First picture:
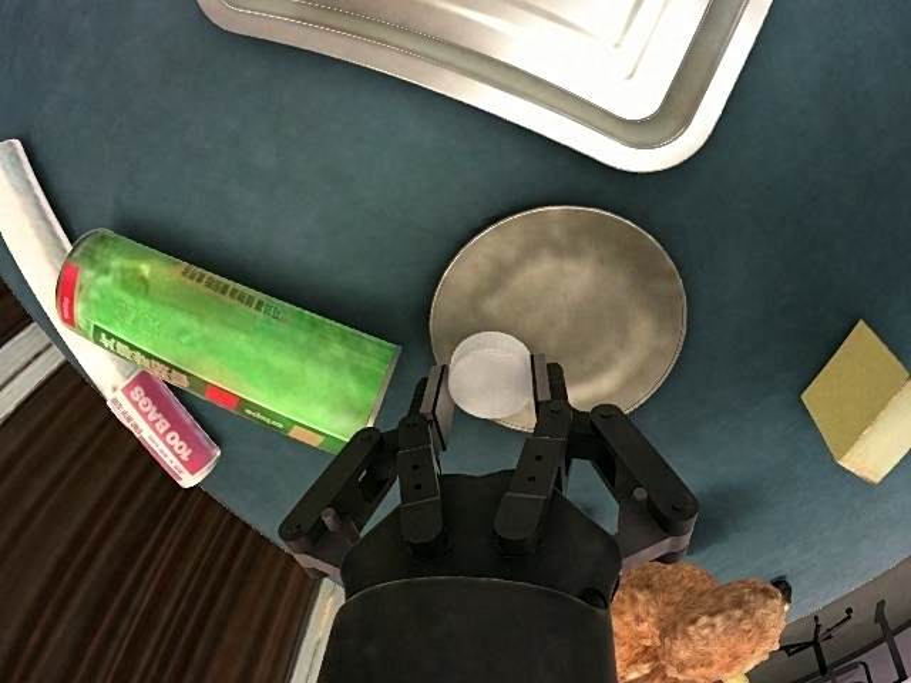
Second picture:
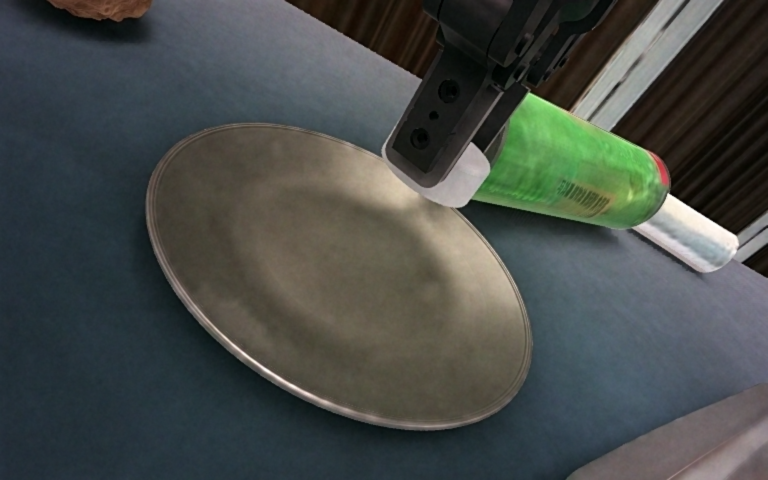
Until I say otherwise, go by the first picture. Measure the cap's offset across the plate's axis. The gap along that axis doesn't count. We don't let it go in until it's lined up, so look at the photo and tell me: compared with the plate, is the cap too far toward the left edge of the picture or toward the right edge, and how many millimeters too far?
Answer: Toward the left edge, 35.2 mm
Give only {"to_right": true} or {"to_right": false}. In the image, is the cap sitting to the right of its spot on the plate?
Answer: {"to_right": false}
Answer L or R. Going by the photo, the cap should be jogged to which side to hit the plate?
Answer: R
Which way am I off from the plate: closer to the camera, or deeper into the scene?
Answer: Deeper into the scene.
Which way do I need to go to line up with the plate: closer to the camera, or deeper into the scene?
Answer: Closer to the camera.
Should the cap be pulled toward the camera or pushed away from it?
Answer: pulled
